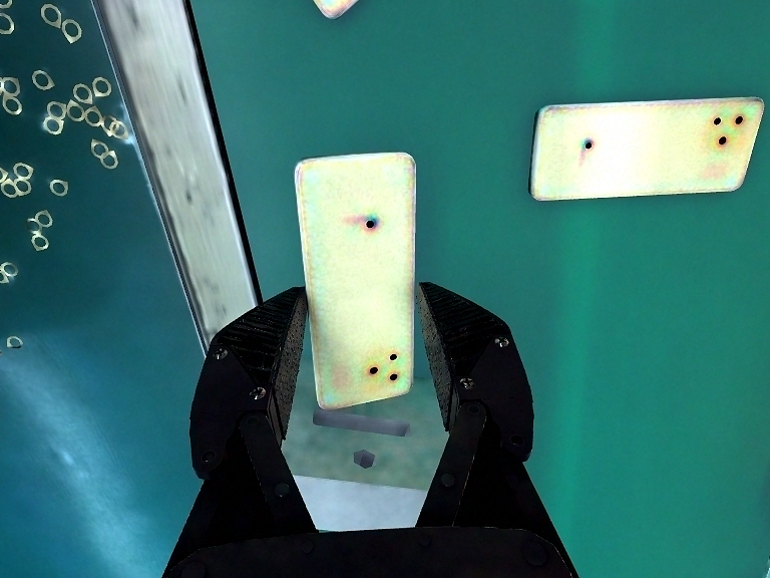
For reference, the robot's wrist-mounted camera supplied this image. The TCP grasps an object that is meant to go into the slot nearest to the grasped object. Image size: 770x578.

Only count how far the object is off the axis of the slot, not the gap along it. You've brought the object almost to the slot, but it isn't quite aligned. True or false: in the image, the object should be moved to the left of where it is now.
False

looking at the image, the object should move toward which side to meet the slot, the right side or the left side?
the right side

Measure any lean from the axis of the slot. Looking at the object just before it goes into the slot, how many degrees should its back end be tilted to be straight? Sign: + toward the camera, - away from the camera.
-4.9°

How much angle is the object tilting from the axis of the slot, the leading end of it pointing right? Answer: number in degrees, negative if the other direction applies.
+14.0

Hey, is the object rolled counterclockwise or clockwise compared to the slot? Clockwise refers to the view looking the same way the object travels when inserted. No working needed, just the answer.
counterclockwise

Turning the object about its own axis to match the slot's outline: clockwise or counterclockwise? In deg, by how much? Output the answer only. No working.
clockwise, 12.5 deg

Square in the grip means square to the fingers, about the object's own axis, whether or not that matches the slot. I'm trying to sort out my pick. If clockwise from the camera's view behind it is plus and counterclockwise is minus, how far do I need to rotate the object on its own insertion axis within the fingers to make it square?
14.0°

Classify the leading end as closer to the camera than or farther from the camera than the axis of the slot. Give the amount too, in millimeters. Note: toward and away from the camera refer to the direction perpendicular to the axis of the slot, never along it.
closer, 7.5 mm

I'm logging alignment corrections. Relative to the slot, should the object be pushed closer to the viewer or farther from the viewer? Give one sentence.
It should be pushed farther from the viewer.

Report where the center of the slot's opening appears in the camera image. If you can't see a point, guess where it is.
[362, 423]

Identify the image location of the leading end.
[366, 398]

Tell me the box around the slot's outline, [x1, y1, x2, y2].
[312, 408, 412, 438]

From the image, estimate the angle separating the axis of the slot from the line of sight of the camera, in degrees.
51.2 deg

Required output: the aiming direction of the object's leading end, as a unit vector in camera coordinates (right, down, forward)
[0.02, 0.90, 0.44]

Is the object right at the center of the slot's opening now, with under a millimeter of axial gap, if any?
no

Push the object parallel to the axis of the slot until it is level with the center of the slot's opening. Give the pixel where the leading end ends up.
[357, 431]

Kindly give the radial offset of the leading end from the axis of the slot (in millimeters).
7.7 mm
